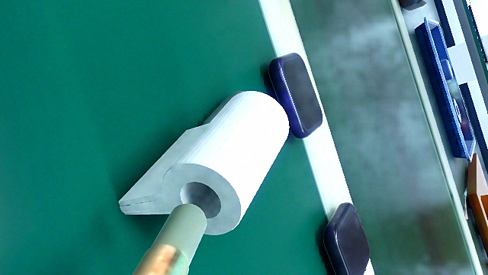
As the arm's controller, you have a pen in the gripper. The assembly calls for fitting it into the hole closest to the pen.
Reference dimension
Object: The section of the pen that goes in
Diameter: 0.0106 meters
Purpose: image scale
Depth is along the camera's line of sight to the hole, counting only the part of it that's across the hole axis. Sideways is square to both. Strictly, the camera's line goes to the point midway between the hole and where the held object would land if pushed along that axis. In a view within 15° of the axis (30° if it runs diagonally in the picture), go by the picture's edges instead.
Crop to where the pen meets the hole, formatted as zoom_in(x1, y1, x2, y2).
zoom_in(110, 85, 300, 275)
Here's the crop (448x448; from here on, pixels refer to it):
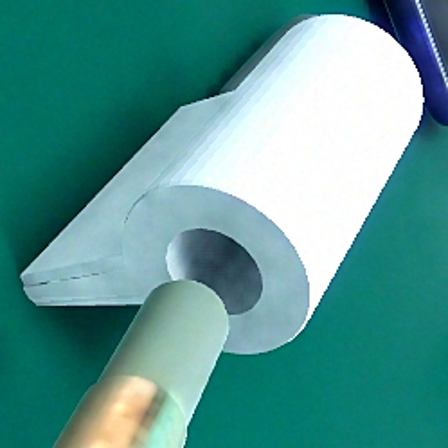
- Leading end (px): (189, 311)
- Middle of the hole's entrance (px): (213, 272)
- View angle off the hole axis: 46 degrees
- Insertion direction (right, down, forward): [0.34, -0.48, 0.81]
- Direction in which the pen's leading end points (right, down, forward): [0.19, -0.42, 0.89]
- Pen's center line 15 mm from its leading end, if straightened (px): (122, 405)
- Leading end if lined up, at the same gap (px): (174, 327)
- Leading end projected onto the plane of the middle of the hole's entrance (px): (228, 256)
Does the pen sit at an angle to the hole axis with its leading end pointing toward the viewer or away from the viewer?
Away
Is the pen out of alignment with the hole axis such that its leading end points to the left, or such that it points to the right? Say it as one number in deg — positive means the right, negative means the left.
-5
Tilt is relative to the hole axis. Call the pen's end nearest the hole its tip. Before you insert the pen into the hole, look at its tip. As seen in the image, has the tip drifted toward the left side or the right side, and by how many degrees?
The left side, 5 degrees
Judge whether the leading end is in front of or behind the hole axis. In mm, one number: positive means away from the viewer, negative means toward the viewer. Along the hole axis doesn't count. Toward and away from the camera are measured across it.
-4
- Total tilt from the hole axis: 10 degrees
